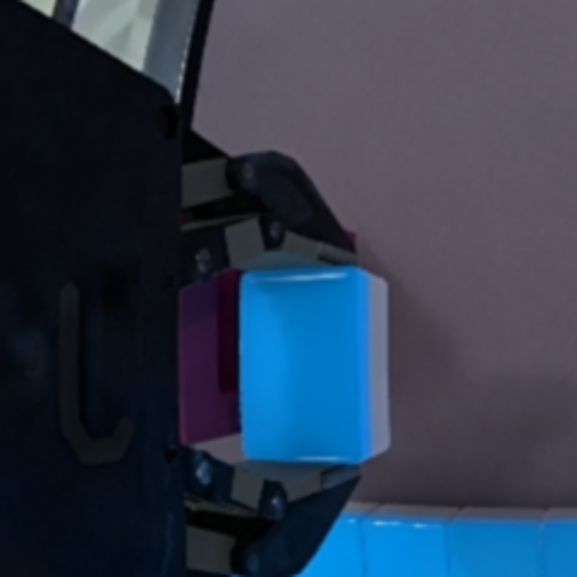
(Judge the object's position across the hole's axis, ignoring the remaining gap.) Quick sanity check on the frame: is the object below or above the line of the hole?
Below
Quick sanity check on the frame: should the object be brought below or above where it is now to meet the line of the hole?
Above
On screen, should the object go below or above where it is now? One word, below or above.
above
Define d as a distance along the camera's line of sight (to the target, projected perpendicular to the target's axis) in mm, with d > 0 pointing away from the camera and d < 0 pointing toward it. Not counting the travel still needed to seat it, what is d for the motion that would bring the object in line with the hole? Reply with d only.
5
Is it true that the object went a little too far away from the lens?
No
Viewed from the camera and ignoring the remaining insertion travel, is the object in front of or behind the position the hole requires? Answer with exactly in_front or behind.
in_front
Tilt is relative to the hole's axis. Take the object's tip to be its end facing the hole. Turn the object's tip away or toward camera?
away
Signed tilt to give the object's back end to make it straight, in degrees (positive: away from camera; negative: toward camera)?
-4°
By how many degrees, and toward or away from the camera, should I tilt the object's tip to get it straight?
4 degrees, away from the camera.
